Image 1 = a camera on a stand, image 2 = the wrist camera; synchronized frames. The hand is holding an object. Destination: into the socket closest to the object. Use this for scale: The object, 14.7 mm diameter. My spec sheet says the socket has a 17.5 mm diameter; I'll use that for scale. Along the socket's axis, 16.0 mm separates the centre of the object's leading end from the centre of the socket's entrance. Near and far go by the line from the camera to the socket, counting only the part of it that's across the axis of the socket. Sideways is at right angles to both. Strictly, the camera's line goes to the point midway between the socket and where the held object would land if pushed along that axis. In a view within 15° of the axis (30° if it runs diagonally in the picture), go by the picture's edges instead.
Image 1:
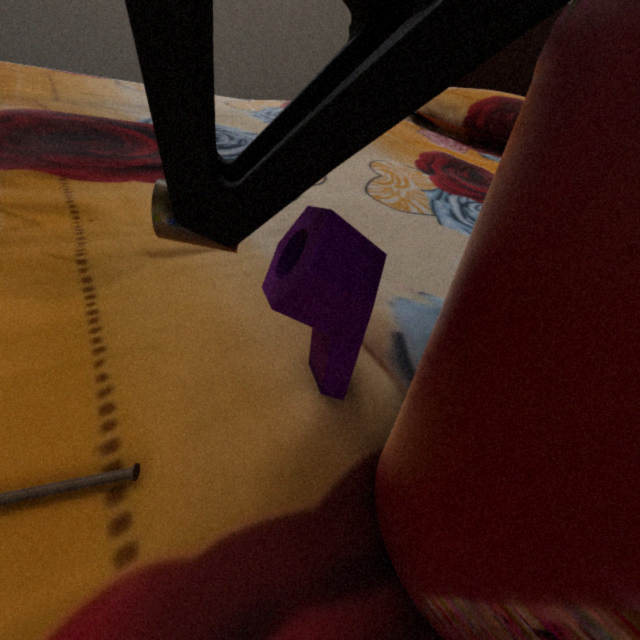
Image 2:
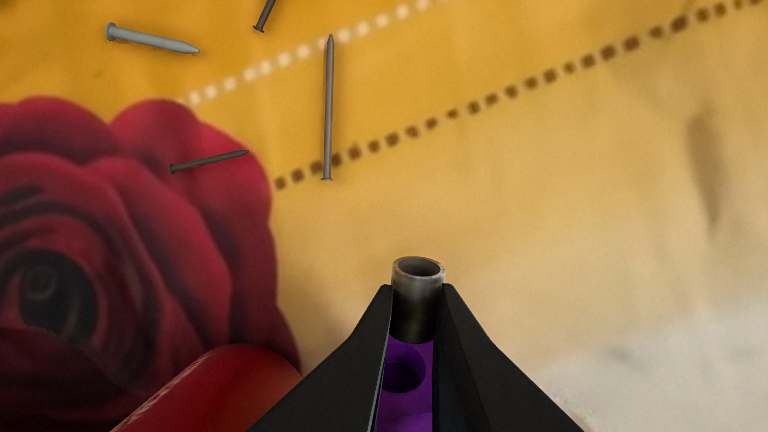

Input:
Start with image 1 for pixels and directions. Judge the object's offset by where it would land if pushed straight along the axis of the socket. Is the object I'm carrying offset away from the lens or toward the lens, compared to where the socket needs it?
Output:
It's offset away from the lens.

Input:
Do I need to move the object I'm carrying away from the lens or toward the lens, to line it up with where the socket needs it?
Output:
I need to move it toward the lens.

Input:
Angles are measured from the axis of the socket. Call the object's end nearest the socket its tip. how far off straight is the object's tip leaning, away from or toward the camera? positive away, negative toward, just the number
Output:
-7°

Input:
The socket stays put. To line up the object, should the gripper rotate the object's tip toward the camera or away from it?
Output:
Rotate the tip 7° away from the camera.

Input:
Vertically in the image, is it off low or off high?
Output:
Low

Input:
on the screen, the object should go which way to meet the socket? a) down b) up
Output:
b

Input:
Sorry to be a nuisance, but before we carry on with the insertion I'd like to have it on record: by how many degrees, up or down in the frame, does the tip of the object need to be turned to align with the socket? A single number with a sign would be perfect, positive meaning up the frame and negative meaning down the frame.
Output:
-19°

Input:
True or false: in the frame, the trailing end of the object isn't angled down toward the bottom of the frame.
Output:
False
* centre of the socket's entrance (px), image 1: [290, 253]
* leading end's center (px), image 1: [239, 227]
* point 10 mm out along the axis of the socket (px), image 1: [262, 236]
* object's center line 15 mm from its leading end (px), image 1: [182, 214]
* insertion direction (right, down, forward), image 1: [0.77, 0.36, 0.52]
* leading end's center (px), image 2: [411, 329]
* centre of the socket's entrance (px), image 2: [397, 367]
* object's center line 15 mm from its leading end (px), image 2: [417, 283]
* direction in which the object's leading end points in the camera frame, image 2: [-0.08, 0.94, 0.32]
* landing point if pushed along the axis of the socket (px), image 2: [407, 361]
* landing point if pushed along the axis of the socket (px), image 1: [285, 255]
